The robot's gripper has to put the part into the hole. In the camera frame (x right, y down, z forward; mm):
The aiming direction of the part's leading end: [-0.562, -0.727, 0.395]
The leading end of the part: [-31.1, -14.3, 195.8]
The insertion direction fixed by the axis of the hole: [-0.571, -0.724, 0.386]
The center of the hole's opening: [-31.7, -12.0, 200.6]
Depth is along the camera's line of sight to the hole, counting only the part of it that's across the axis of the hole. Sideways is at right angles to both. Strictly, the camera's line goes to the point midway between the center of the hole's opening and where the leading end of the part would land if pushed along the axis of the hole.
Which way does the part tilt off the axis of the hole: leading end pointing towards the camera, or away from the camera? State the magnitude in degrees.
Away, 0.5°

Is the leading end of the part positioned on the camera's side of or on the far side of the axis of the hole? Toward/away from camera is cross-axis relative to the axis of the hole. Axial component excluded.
Camera's side

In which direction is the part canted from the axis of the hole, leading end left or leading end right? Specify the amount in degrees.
Right, 0.5°
